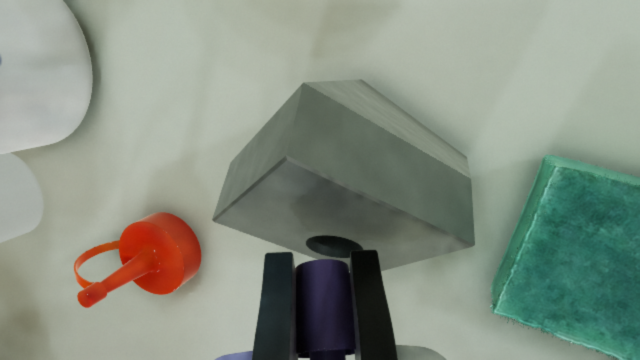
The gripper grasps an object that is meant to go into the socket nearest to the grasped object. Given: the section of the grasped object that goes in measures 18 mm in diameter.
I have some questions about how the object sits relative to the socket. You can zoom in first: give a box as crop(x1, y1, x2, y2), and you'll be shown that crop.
crop(160, 80, 440, 360)
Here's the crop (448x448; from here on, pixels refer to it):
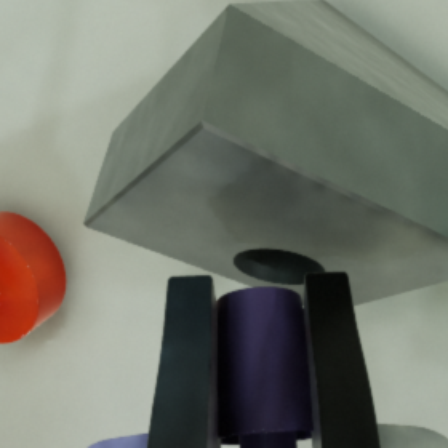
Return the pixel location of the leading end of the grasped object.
[258, 299]
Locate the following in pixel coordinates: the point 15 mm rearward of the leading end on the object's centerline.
[264, 387]
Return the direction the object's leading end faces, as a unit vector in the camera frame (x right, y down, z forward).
[-0.06, -0.86, 0.50]
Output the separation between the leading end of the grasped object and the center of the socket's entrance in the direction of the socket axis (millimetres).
10.2 mm
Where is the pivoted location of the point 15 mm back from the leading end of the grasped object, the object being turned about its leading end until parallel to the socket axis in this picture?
[245, 386]
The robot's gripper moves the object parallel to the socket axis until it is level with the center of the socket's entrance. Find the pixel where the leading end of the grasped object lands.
[266, 247]
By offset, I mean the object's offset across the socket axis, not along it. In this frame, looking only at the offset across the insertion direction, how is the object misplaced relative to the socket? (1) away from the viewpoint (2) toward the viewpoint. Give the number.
2
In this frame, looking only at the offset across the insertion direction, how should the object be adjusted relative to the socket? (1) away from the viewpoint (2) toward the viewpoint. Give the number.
1
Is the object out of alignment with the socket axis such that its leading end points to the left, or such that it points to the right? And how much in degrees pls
Left, 12°
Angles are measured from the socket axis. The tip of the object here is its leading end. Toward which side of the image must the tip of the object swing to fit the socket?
Right
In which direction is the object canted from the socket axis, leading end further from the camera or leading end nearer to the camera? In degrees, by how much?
0°
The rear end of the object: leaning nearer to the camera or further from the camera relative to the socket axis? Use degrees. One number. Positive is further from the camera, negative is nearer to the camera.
0
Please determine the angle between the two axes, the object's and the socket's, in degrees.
12°
